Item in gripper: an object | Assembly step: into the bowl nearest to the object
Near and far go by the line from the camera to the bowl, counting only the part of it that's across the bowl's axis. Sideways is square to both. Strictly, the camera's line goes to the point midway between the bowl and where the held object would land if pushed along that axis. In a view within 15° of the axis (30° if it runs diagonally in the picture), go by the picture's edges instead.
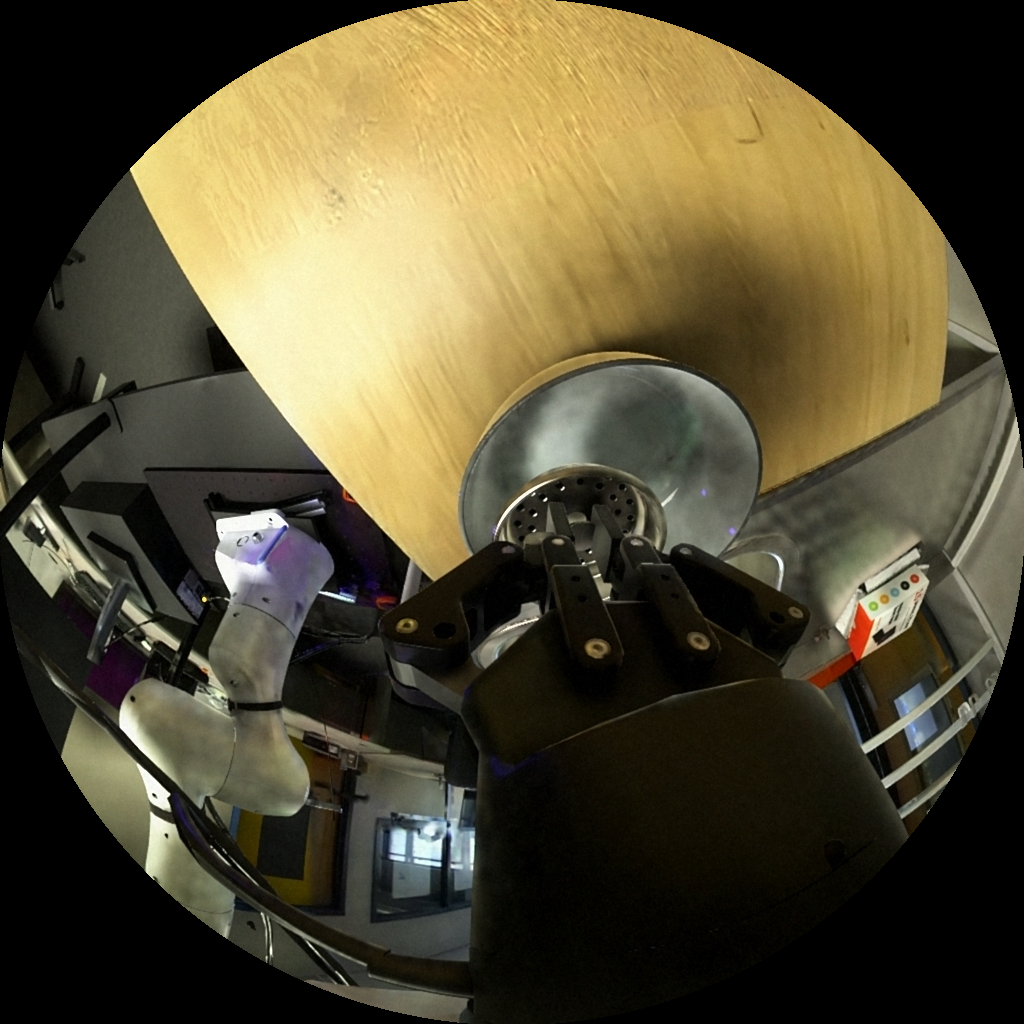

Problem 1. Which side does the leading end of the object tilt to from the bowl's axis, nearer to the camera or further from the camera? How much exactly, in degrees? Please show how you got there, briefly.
Leading end at (574, 519)
20 mm back along its center line: (580, 545)
If it were straight, that would be at (581, 548)
The difference has a component of 2.7 px nearer to the camera
At about 1.48 px/mm, that's 2.7 / 1.48 = 1.8 mm
Its tail end leans asin(1.8 / 20) = 5° that way, so its leading end points further from the camera
Final answer: 5° further
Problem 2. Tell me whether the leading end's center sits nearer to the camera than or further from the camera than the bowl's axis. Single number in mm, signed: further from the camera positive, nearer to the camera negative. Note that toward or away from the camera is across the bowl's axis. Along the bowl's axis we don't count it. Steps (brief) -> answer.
Leading end at (574, 519), bowl at (624, 519)
Gap along the axis ≈ 6.5 mm
Pushed straight in, it lands at (572, 511)
Its miss has a component of 24.0 px nearer to the camera
Scale that way ≈ 1.38 px/mm
Offset = 24.0 / 1.38 = 17.4 mm
Final answer: -17.4
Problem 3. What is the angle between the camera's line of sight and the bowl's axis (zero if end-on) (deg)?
45
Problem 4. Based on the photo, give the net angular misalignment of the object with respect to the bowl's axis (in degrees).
5
